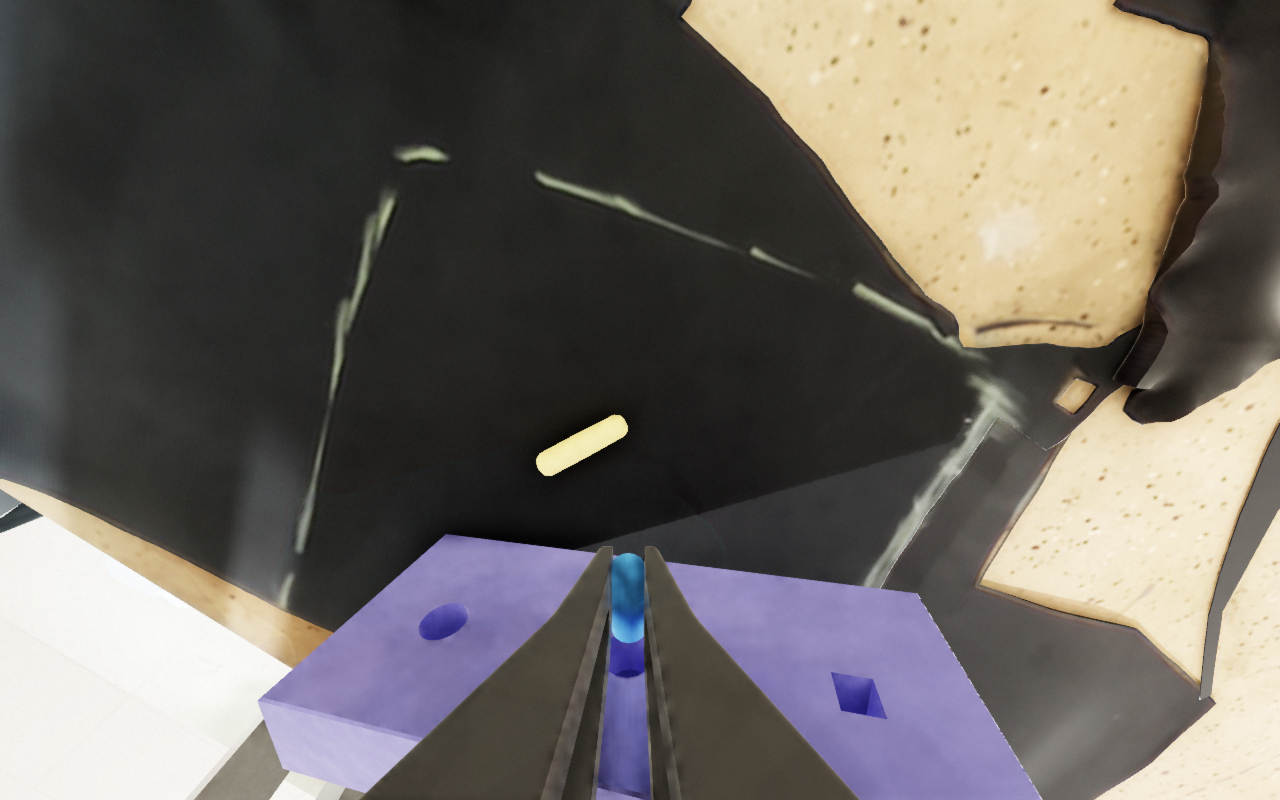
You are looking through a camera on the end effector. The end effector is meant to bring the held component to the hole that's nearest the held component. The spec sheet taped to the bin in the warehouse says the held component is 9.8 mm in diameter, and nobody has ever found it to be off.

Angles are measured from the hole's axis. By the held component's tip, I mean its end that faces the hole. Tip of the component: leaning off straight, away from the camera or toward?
Away
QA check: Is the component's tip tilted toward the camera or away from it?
The tip is tilted 8.7° away from the camera.
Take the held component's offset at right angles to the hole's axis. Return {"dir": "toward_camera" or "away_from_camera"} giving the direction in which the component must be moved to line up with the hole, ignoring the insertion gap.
{"dir": "away_from_camera"}
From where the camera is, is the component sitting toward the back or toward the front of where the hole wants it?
front
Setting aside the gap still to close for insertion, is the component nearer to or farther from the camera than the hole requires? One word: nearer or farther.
nearer
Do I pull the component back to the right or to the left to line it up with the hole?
left
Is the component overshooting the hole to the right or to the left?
right
